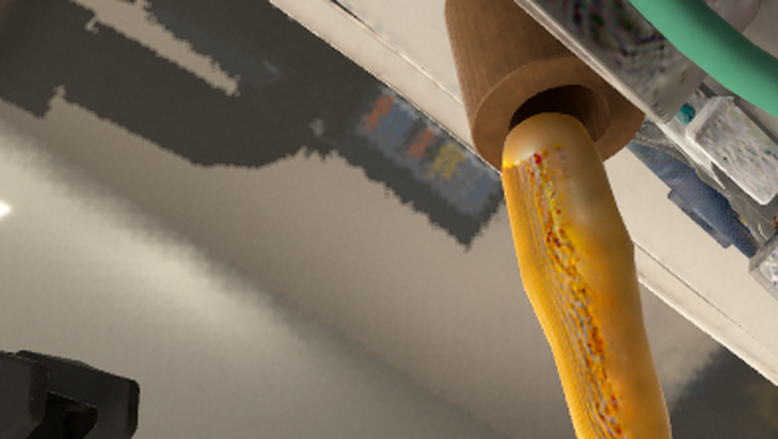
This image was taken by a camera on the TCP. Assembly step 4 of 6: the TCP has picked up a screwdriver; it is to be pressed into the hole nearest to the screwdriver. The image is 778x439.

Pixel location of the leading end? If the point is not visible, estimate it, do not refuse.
(543, 133)
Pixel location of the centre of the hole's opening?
(561, 123)
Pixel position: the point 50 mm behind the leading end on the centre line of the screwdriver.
(596, 335)
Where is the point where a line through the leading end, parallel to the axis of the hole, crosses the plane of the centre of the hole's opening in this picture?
(541, 127)
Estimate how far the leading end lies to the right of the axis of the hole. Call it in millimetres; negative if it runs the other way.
-4
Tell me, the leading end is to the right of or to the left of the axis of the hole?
Left
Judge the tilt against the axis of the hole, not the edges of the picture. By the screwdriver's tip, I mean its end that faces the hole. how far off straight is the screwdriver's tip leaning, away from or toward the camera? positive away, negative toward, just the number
+4°
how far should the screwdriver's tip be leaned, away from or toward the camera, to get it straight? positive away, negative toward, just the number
-4°
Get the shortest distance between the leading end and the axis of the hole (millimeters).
4 mm
